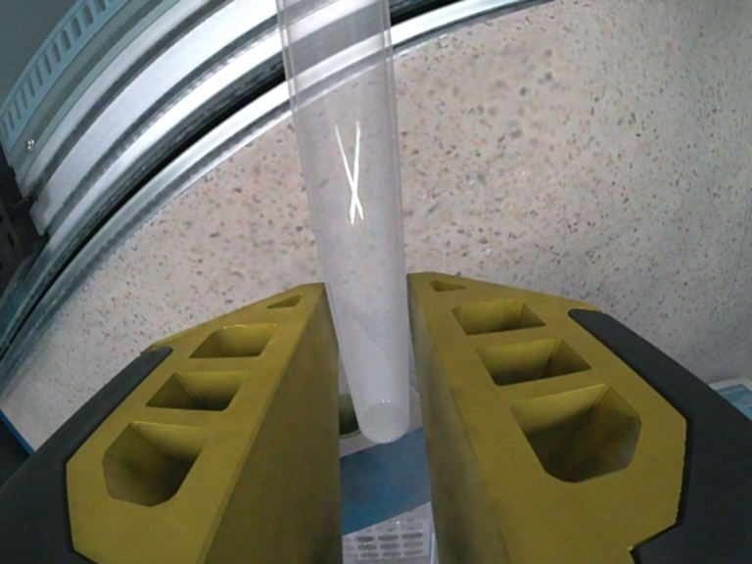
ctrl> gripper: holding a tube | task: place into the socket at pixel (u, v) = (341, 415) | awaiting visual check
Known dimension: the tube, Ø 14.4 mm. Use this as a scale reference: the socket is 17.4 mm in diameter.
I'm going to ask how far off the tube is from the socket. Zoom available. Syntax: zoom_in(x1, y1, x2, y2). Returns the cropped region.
zoom_in(290, 270, 550, 530)
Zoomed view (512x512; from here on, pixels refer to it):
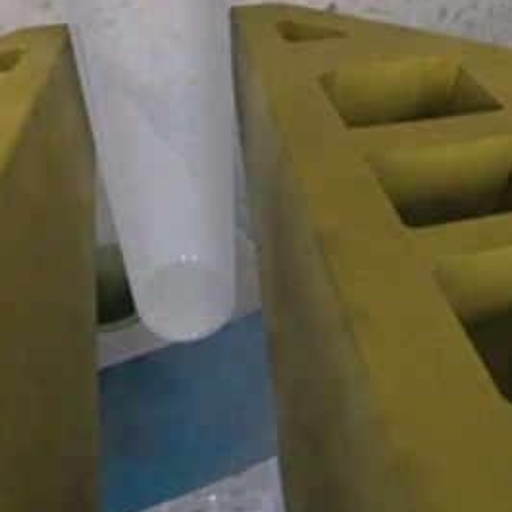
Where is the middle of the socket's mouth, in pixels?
[100, 286]
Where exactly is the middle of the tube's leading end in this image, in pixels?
[185, 298]
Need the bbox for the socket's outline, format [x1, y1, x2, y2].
[48, 251, 154, 325]
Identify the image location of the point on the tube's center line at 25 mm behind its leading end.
[171, 195]
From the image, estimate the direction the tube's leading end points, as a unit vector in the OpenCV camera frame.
[0.08, 0.79, 0.61]
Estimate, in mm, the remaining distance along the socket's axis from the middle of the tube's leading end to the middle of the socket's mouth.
5.0 mm
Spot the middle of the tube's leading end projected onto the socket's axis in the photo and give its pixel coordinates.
[96, 263]
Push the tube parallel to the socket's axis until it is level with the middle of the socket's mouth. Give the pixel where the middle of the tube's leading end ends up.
[188, 321]
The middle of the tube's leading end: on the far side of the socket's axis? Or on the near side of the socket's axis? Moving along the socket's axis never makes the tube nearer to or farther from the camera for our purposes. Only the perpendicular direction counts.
near side
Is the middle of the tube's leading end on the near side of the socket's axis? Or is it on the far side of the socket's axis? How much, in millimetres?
10.7 mm to the near side
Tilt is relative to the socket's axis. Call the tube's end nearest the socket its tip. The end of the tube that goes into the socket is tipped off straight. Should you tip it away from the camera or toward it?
toward
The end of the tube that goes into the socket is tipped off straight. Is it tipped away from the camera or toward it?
away
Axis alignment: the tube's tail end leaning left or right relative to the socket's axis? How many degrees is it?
2.0° left
